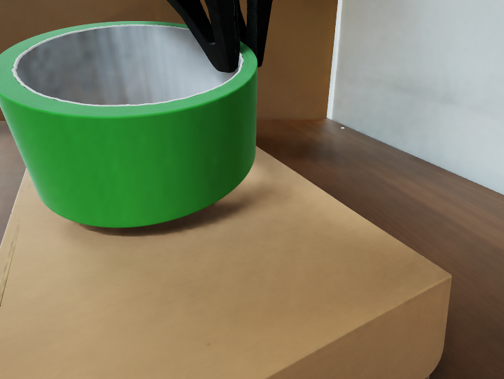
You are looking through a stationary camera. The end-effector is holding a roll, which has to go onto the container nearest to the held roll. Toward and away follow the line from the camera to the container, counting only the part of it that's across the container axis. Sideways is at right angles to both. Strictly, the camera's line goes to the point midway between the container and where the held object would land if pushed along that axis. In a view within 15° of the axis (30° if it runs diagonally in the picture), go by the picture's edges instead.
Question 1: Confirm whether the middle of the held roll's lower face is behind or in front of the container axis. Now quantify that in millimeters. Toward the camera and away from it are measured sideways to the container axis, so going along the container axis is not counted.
13 mm behind

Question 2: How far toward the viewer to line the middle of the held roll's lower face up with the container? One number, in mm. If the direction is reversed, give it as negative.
13

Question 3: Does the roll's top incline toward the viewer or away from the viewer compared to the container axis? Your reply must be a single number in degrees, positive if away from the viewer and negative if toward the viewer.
-20

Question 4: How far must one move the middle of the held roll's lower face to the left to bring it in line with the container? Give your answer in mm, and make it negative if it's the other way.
-18

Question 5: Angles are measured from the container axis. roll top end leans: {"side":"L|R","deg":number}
{"side":"L","deg":6}

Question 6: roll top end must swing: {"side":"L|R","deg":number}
{"side":"R","deg":6}

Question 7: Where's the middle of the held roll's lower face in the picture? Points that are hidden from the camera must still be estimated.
[157, 152]

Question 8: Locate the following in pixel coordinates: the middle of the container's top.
[198, 205]

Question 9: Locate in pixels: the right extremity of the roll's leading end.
[254, 143]

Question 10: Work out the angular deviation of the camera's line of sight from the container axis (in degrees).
65

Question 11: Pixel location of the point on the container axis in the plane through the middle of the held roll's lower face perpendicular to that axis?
[200, 159]
